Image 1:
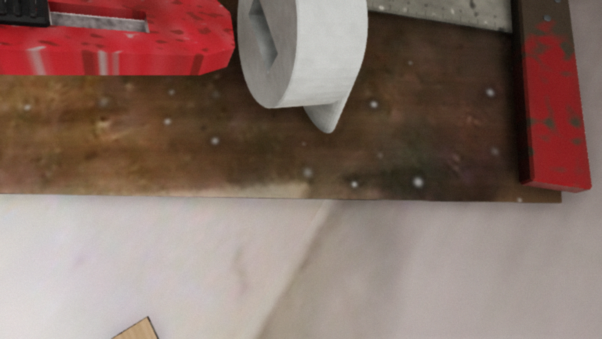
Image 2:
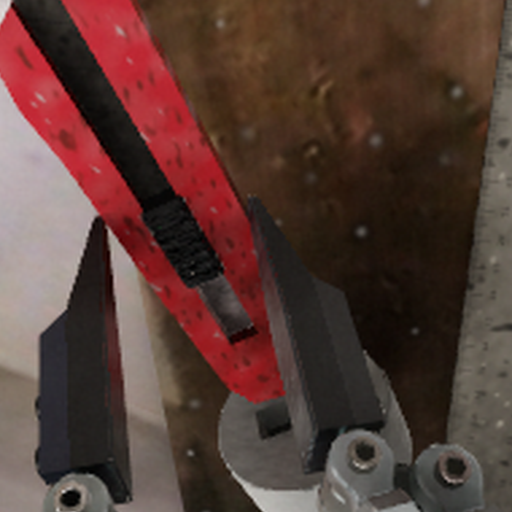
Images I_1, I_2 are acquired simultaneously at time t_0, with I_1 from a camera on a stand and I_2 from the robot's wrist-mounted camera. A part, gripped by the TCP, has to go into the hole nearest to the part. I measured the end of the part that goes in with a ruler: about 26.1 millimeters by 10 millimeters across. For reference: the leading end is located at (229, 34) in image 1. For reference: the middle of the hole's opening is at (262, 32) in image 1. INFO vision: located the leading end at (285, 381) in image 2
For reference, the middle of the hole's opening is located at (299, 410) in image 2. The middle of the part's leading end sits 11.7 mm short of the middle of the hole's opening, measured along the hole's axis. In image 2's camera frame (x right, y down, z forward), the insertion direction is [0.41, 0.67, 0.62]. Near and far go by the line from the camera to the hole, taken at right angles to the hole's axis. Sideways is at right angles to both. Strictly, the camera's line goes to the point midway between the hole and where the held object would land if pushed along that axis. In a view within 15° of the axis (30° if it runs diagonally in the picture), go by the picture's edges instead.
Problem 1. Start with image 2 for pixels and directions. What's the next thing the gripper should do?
Tilt the part's rear end 3° farther from the camera, pivoting on its leading end. Shift the part 0.9 mm left and 1.7 mm closer to the camera. Then slide it straight in.
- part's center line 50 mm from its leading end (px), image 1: (59, 19)
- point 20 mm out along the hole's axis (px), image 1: (207, 30)
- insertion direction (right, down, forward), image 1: [0.87, -0.15, 0.47]
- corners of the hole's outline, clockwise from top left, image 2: (255, 412), (337, 379), (346, 407), (260, 441)
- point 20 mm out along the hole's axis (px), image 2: (275, 369)
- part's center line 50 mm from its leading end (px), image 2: (217, 265)
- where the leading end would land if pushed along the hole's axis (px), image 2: (299, 404)
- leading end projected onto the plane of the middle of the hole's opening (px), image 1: (260, 35)
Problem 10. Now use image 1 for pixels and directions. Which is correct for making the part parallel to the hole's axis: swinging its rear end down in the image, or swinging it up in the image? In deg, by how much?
down, 3°
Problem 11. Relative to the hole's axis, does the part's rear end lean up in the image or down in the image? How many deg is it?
up, 3°
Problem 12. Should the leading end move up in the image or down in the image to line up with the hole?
up
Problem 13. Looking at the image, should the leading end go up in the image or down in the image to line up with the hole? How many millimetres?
up, 0.8 mm
